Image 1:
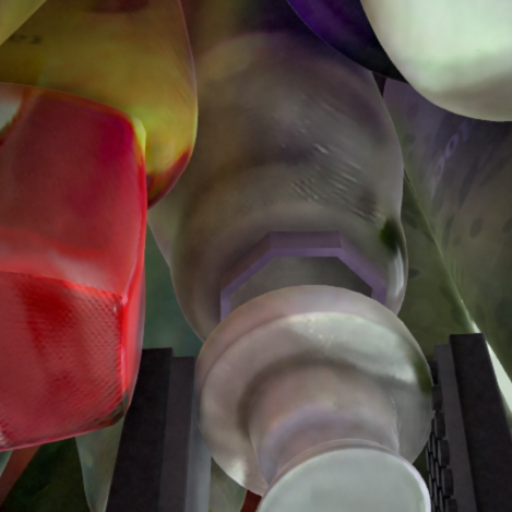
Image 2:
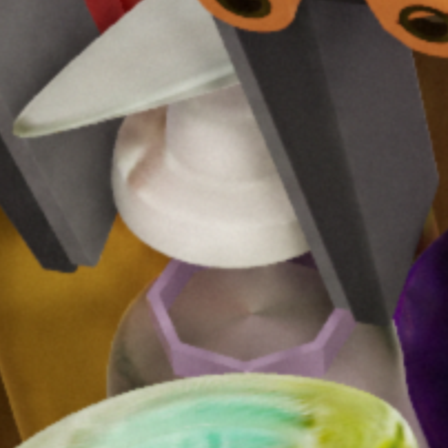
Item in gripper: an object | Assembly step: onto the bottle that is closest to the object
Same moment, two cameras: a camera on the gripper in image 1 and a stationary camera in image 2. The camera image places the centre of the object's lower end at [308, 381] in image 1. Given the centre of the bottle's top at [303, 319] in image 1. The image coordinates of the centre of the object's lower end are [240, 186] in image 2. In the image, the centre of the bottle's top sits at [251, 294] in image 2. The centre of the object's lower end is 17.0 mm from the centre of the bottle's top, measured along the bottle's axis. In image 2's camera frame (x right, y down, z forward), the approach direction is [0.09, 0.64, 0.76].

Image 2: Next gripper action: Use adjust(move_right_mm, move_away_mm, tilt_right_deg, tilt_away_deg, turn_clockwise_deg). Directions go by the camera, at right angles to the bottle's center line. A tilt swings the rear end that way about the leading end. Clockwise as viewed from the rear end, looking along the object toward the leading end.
adjust(-0.1, -1.7, -1, -2, 0)
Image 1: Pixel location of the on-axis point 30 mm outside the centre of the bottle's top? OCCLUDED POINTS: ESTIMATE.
[323, 455]
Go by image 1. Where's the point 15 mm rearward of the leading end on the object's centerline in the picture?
[319, 453]
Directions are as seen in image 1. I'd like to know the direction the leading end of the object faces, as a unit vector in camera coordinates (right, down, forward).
[-0.08, -0.47, 0.88]
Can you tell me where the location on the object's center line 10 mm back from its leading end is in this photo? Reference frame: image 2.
[234, 123]
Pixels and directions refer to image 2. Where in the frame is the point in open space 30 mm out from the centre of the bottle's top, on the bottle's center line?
[231, 116]
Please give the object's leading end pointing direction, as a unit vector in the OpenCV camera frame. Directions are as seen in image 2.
[0.07, 0.67, 0.74]
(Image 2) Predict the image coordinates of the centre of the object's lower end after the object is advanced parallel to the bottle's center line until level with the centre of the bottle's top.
[251, 284]
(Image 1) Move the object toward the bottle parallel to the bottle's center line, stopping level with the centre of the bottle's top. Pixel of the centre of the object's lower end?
[298, 311]
